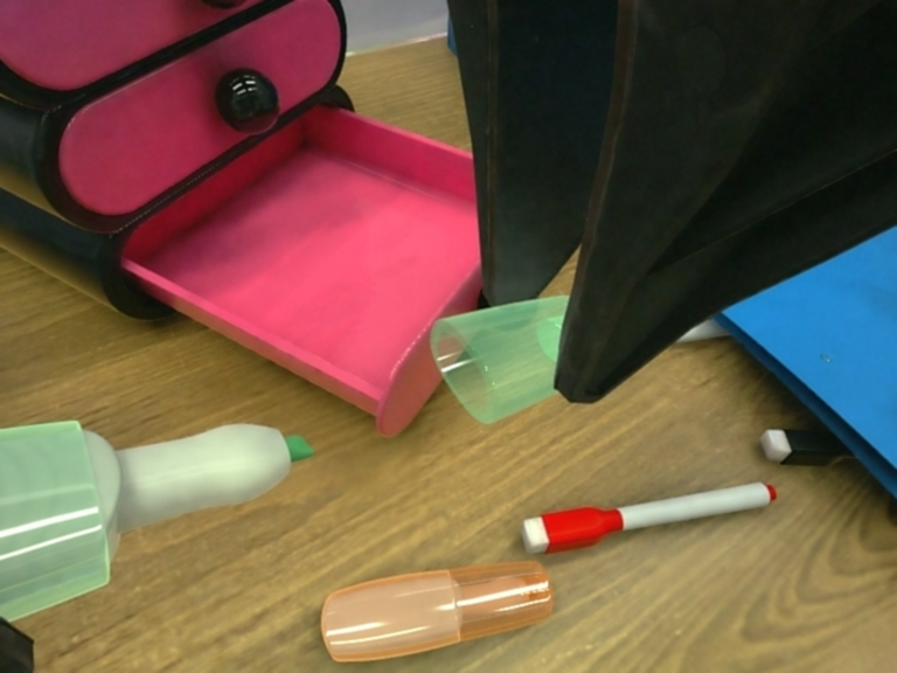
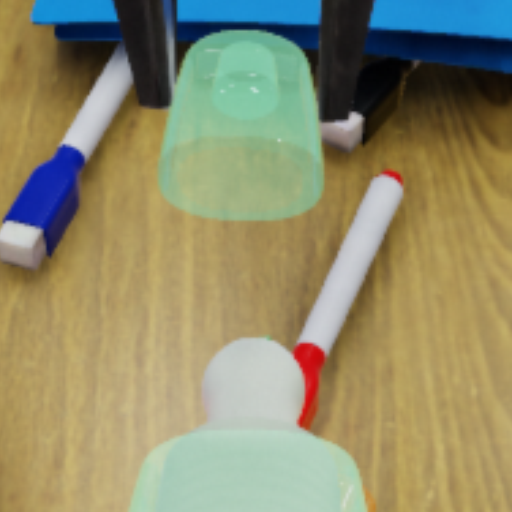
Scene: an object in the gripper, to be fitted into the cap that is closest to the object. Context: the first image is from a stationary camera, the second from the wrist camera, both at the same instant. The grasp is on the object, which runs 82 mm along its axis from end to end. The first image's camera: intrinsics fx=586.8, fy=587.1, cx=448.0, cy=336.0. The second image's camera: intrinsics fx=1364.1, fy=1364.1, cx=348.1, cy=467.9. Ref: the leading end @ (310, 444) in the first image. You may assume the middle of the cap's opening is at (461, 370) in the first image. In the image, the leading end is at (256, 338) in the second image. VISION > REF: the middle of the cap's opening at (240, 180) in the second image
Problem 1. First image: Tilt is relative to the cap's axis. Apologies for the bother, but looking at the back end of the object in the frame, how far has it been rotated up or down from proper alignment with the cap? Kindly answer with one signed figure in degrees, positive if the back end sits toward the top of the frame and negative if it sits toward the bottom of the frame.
+5°
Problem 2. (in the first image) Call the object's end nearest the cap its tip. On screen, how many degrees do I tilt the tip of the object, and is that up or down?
5°, up
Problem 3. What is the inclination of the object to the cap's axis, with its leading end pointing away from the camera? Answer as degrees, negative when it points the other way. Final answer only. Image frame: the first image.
+9
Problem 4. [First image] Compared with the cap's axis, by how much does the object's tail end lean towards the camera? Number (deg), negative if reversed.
+9
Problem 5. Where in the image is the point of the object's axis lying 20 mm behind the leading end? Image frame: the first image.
(191, 473)
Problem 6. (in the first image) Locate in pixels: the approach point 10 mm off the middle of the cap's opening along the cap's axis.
(419, 384)
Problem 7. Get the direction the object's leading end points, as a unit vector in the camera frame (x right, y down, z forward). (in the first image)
[0.78, -0.11, 0.61]
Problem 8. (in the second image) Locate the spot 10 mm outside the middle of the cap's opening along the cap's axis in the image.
(238, 218)
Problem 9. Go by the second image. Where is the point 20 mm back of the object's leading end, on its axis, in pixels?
(252, 418)
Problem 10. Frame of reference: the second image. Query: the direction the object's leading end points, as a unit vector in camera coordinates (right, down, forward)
[-0.04, -0.57, 0.82]
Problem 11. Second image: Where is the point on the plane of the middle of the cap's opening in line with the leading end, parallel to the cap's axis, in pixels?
(261, 198)
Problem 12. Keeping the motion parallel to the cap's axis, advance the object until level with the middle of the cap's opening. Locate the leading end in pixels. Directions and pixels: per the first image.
(465, 391)
